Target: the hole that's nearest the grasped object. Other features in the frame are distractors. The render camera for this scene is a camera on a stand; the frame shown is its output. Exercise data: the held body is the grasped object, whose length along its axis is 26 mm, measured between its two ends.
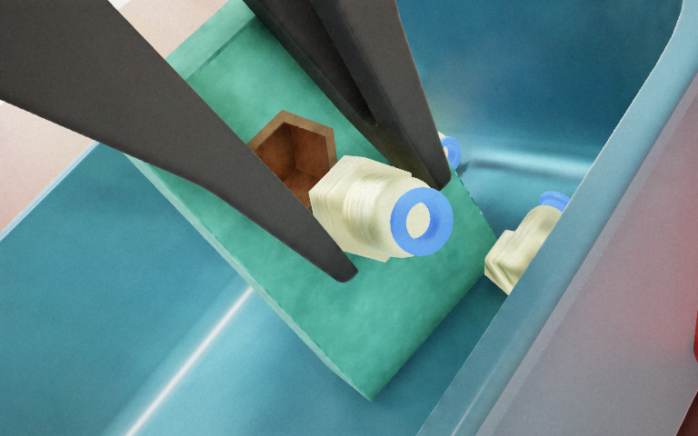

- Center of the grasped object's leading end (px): (353, 205)
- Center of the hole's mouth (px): (291, 170)
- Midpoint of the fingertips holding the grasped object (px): (386, 224)
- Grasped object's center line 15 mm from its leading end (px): (391, 214)
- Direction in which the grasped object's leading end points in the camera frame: [-0.41, -0.11, 0.90]
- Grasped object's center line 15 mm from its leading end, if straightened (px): (401, 227)
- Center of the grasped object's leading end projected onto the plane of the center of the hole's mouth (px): (301, 182)
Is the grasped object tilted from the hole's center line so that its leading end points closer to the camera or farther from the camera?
Farther
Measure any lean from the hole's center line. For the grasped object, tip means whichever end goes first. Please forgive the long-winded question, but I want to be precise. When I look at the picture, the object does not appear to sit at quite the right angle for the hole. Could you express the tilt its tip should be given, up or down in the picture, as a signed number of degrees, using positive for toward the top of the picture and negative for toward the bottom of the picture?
+4.8°
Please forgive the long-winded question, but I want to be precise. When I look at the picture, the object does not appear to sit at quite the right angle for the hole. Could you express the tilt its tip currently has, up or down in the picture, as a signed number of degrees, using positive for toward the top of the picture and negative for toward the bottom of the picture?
-4.8°
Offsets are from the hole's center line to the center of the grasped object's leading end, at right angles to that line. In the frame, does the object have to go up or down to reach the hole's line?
It has to go up in the frame.
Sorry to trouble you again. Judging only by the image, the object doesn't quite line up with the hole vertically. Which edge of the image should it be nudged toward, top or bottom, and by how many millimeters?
Top, 1 mm
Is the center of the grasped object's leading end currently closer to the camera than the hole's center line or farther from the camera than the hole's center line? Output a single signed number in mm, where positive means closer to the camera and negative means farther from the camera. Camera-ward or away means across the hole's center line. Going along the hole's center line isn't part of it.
-3
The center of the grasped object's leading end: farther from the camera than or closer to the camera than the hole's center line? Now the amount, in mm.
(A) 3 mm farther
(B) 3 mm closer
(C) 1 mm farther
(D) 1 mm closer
A
